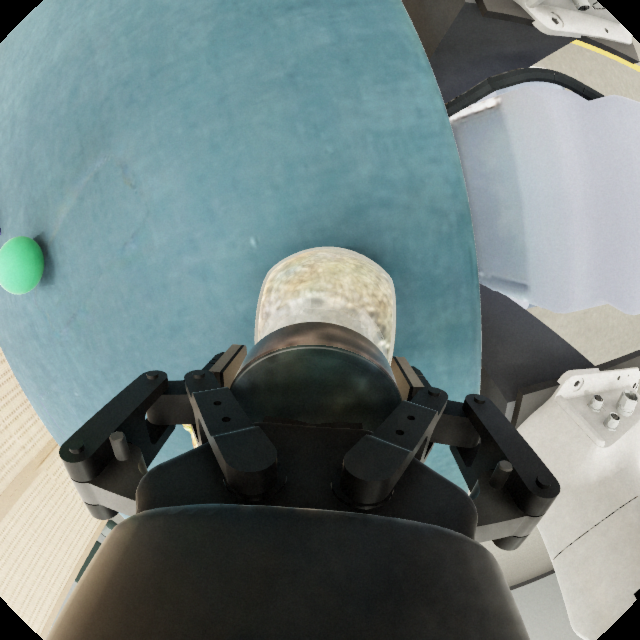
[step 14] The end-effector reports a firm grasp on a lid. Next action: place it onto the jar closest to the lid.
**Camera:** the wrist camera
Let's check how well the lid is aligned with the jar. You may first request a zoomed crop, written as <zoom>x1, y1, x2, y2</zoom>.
<zoom>200, 260, 450, 510</zoom>
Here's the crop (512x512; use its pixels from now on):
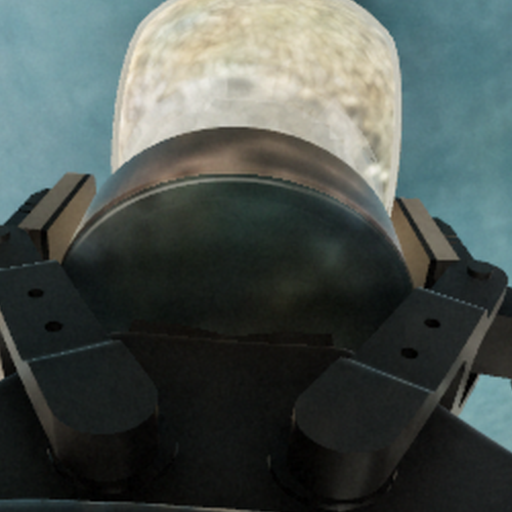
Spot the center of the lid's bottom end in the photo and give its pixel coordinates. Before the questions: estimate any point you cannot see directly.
(237, 277)
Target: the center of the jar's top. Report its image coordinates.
(239, 255)
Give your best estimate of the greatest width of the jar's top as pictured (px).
287 px
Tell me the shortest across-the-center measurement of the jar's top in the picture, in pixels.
232 px
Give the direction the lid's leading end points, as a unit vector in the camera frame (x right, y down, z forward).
[0.02, -0.33, 0.94]
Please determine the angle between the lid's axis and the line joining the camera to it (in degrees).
34 degrees
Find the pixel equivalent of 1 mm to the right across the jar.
4.8
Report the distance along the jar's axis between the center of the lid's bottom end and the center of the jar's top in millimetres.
5.7 mm
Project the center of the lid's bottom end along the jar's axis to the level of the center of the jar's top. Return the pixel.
(239, 261)
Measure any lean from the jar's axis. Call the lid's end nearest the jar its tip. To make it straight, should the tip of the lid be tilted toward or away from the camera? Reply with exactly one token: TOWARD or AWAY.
TOWARD
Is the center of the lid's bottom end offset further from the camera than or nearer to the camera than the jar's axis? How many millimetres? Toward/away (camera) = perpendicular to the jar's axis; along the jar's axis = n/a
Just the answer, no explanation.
Further, 1.4 mm
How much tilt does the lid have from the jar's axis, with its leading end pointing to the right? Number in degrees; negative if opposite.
-3
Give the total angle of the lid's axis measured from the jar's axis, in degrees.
5 degrees
